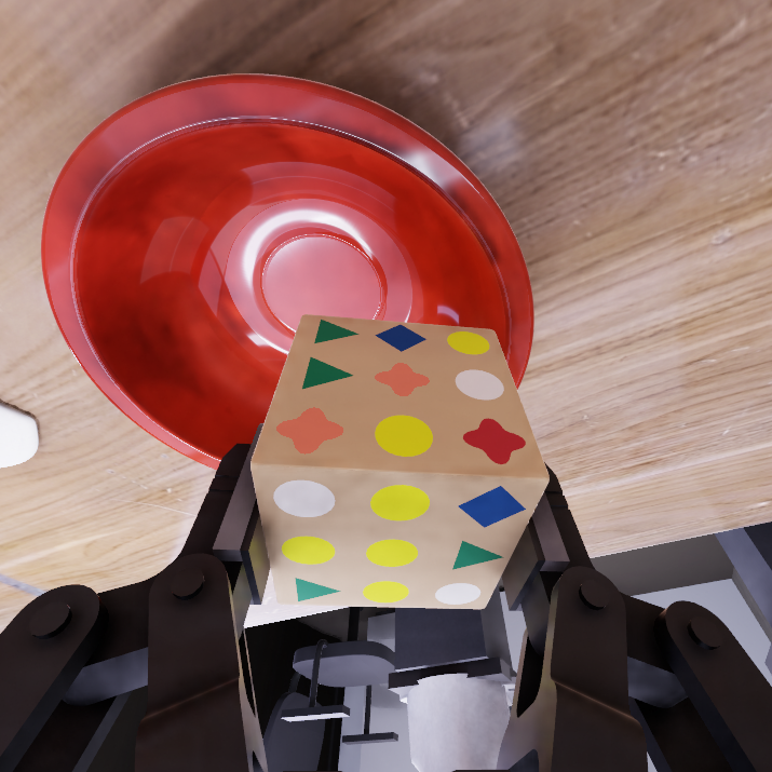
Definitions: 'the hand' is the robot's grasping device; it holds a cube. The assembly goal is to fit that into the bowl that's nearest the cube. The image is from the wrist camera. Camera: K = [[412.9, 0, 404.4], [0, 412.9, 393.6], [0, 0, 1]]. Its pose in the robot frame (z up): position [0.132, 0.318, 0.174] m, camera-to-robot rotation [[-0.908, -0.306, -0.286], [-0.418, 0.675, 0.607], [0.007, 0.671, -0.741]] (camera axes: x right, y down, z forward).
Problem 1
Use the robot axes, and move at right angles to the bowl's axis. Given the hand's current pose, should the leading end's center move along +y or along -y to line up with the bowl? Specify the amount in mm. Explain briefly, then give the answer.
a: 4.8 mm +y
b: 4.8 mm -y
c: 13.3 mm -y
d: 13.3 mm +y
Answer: Move right ≈ -31.8 mm, along [-0.98, -0.22, 0.00]
Move to the far side ≈ 6.4 mm, along [-0.22, 0.98, 0.00]
y: -31.8 × -0.22 + 6.4 × 0.98 = 13.3 mm
=> d

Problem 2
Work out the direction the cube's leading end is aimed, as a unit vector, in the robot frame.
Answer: [-0.01, 0.05, -1.00]

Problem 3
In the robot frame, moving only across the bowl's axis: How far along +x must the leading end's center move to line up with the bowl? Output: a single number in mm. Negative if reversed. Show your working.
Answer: Move right ≈ -31.8 mm, along [-0.98, -0.22, 0.00]
Move to the far side ≈ 6.4 mm, along [-0.22, 0.98, 0.00]
x: -31.8 × -0.98 + 6.4 × -0.22 = 29.8 mm
=> 29.8

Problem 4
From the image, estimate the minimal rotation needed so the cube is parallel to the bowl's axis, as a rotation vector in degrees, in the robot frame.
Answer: [-3, 0, 0]

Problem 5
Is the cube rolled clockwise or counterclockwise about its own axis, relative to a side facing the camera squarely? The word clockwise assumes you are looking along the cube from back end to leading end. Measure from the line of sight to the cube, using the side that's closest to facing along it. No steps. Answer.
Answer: clockwise

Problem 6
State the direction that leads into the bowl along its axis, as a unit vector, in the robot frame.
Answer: [0.00, 0.00, -1.00]

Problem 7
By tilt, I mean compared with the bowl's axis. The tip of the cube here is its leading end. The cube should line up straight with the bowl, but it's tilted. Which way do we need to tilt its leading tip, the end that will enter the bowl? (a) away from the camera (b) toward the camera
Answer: b

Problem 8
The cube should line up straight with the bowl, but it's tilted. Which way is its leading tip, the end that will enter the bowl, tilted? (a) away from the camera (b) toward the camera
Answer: a
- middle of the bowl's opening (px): [303, 361]
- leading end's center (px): [392, 395]
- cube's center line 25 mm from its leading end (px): [392, 450]
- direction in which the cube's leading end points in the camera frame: [-0.02, -0.63, 0.77]
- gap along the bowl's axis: 18.0 mm
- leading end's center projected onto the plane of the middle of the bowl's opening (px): [392, 361]
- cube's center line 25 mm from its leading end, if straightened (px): [390, 453]
